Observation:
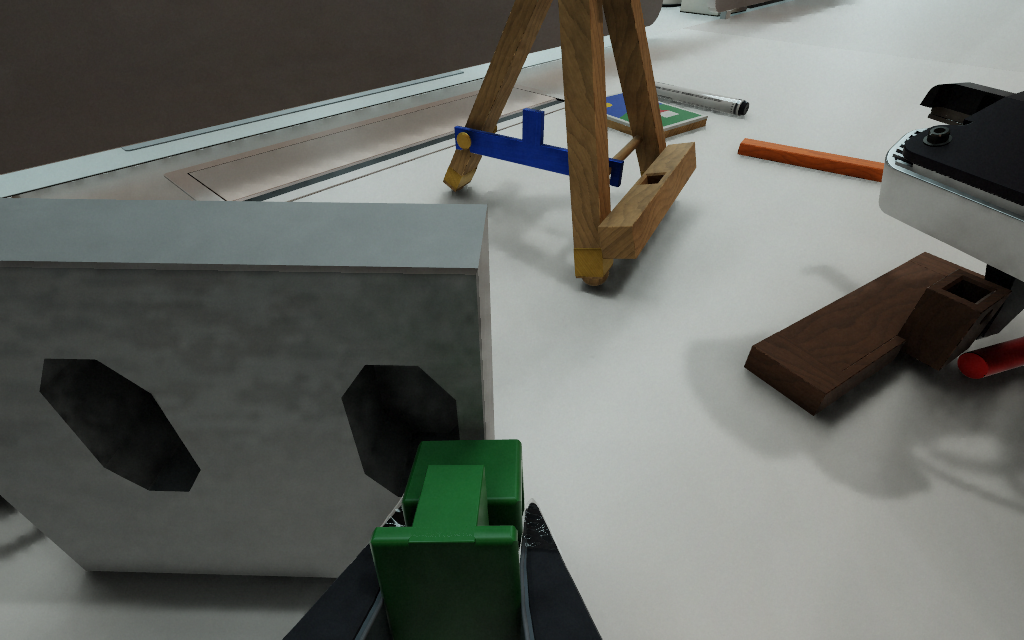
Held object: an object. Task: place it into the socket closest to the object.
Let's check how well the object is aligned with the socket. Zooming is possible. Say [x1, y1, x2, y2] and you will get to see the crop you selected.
[330, 190, 760, 620]
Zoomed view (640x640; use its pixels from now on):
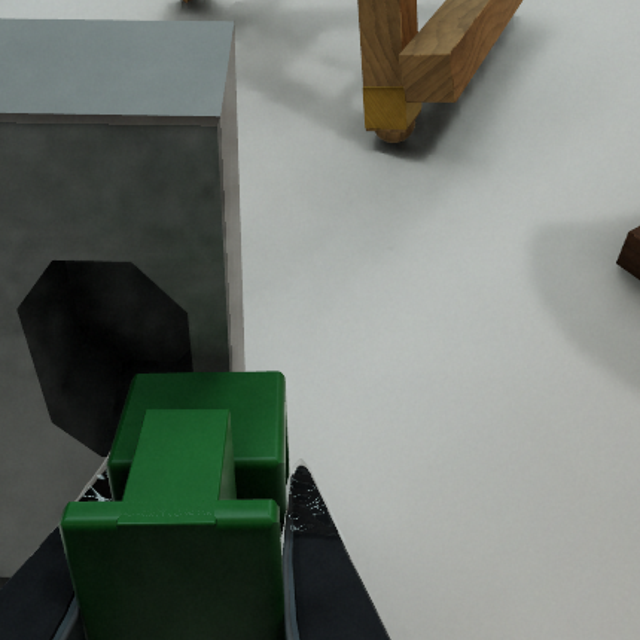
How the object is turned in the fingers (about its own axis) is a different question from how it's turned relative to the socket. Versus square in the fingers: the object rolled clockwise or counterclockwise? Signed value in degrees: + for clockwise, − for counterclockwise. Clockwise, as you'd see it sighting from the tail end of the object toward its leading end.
-3
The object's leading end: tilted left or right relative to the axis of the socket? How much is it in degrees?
right, 3 deg
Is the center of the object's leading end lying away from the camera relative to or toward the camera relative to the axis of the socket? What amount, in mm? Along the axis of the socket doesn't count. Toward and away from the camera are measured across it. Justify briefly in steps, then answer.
Leading end at [215, 441], socket at [114, 371]
Gap along the axis ≈ 5.3 mm
Pushed straight in, it lands at [218, 411]
Its miss has a component of 25.0 px away from the camera
Scale that way ≈ 3.98 px/mm
Offset = 25.0 / 3.98 = 6.3 mm
=> away, 6.3 mm
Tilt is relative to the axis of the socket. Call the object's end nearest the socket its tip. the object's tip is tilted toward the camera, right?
no
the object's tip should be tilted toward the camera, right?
yes
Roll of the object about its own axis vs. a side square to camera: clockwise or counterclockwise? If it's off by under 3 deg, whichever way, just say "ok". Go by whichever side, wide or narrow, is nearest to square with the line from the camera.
counterclockwise
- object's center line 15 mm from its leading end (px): [205, 523]
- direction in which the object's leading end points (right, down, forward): [0.03, -0.43, 0.90]
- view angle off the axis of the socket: 53 deg
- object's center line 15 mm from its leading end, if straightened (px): [206, 539]
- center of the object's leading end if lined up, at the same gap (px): [107, 402]
